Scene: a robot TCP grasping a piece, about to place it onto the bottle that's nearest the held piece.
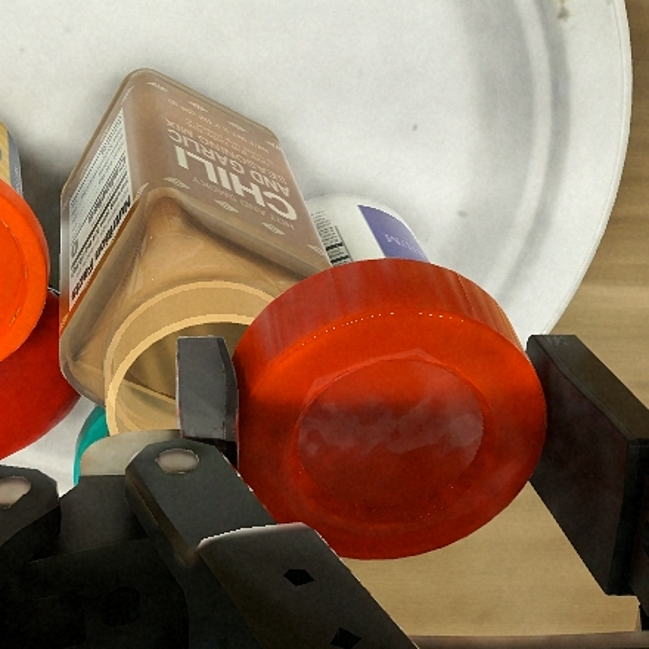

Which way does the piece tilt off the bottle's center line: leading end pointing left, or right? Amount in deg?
right, 3°

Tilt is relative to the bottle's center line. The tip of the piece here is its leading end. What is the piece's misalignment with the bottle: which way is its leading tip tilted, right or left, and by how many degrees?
Right, 3 degrees

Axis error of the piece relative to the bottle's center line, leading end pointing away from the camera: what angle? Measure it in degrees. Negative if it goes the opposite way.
+1

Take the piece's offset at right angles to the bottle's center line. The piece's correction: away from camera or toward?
Away from the camera.

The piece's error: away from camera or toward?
Toward the camera.

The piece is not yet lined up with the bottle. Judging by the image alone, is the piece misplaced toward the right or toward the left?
Toward the right
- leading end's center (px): (373, 387)
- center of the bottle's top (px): (215, 407)
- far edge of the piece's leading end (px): (401, 497)
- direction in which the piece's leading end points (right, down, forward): [-0.04, -0.49, 0.87]
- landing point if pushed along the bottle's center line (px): (344, 320)
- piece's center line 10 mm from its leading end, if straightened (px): (390, 427)
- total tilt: 3°
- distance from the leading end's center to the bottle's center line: 26 mm
